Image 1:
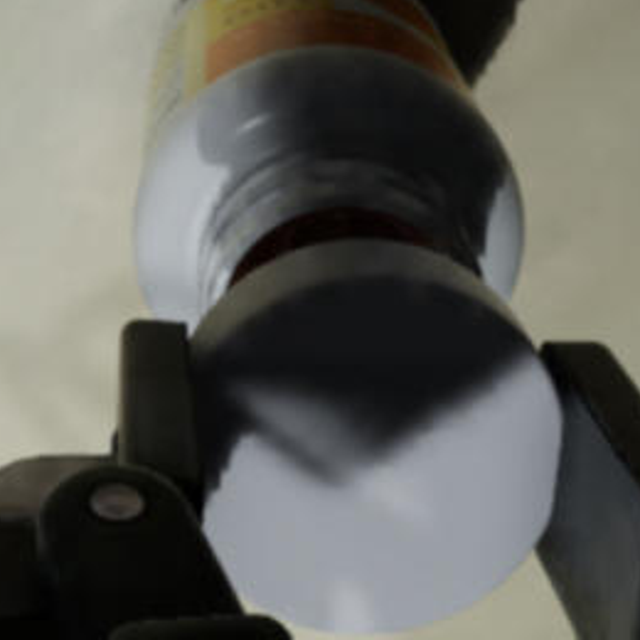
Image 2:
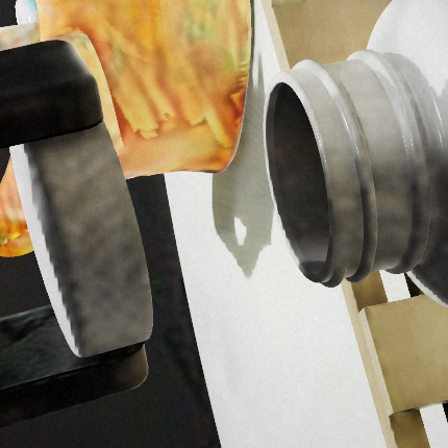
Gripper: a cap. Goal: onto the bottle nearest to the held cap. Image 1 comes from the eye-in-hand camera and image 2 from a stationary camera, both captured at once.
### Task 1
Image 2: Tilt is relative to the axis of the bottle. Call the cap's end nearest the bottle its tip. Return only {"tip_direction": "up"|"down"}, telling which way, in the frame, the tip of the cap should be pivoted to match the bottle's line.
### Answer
{"tip_direction": "down"}

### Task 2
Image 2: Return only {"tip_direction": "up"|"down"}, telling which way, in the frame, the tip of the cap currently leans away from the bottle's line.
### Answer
{"tip_direction": "up"}

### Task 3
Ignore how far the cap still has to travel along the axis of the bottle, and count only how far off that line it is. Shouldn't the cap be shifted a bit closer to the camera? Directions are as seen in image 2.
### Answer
No

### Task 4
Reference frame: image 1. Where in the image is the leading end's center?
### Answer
x=355, y=415

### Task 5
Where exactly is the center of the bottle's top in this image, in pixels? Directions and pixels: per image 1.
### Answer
x=344, y=322

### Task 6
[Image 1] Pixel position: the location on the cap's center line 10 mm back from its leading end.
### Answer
x=369, y=458

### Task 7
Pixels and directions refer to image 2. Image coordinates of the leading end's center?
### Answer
x=111, y=213

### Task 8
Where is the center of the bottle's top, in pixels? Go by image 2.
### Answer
x=295, y=179

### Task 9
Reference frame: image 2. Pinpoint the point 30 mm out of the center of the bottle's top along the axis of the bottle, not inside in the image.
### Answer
x=115, y=213

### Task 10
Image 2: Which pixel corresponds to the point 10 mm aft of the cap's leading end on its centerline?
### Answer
x=48, y=230

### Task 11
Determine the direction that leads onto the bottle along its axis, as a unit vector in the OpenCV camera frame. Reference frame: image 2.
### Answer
[0.95, -0.20, 0.23]

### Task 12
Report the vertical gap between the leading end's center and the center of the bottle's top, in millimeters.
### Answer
31.3 mm

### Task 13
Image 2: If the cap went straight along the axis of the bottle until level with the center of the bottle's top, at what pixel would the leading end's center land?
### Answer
x=302, y=177

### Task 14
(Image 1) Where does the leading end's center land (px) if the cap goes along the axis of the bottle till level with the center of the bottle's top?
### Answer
x=332, y=294

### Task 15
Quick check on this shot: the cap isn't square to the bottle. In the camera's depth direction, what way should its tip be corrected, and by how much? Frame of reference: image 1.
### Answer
Toward the camera, 3°

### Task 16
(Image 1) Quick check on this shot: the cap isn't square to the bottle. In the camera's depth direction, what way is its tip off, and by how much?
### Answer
Away from the camera, 3°
